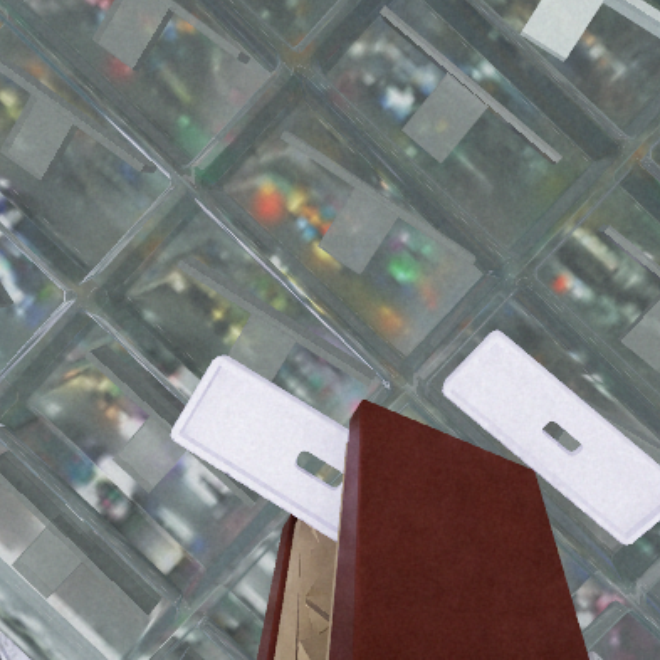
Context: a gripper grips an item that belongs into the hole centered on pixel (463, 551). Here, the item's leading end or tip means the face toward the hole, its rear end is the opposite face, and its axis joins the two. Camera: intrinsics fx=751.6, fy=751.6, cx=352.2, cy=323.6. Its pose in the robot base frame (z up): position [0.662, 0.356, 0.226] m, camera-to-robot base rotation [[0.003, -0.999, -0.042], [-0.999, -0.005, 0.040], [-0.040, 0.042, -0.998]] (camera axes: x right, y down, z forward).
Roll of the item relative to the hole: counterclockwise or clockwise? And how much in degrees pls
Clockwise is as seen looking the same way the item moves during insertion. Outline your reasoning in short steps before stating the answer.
Across its leading end, its midline runs from (198, 392) to (444, 544)
Matched to the hole, that would run from (216, 368) to (425, 568)
So it's rolled about 12° counterclockwise
Answer: counterclockwise, 12°

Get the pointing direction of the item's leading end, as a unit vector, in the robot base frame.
[-0.02, -0.02, -1.00]

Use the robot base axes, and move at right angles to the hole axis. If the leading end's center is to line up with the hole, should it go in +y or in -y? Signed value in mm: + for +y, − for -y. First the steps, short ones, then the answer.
Move right ≈ 18.2 mm, along [0.07, -1.00, 0.00]
Move away from the camera ≈ 16.5 mm, along [-1.00, -0.07, 0.00]
y: 18.2 × -1.0 + 16.5 × -0.07 = -19.4 mm
Answer: -19.4

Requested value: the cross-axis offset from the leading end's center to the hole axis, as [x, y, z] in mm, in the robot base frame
[-15.2, -19.3, 0.0]

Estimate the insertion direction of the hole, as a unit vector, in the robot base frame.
[0.00, 0.00, -1.00]

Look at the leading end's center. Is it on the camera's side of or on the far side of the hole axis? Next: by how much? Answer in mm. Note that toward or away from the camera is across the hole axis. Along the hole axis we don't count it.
camera's side, 16.5 mm

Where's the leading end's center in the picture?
(320, 467)

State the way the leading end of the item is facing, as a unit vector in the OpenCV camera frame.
[0.06, -0.02, 1.00]

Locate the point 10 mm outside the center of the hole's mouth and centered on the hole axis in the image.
(471, 577)

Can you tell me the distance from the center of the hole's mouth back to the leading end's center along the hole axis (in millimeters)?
14.2 mm

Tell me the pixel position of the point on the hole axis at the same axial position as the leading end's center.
(475, 590)

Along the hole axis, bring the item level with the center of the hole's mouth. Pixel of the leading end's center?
(328, 444)
